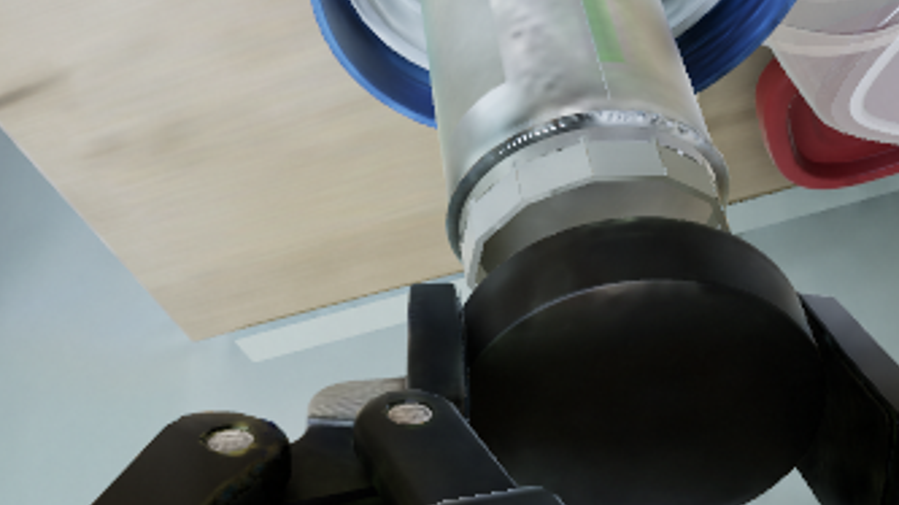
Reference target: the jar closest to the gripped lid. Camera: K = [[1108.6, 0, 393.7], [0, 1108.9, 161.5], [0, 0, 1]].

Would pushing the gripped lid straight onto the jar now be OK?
No. Swing the gripped lid's back end 14° further from the camera, pivoting on its leading end. Shift the gripped lid 12 mm further from the camera. Then guide it straight on.

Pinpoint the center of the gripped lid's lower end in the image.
[623, 355]

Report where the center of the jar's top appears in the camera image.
[597, 261]

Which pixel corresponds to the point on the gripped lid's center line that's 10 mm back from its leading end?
[636, 408]

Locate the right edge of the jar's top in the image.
[731, 230]

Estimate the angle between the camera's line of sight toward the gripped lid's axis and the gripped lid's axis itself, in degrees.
46°

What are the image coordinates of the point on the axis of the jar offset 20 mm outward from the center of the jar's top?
[624, 365]

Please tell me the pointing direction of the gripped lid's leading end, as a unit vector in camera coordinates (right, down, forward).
[0.01, -0.58, 0.82]

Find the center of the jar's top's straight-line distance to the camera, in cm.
18.7 cm

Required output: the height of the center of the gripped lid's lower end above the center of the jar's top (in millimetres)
25 mm

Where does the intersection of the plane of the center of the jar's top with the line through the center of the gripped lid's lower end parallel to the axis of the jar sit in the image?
[589, 216]

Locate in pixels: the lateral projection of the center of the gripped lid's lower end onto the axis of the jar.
[631, 396]
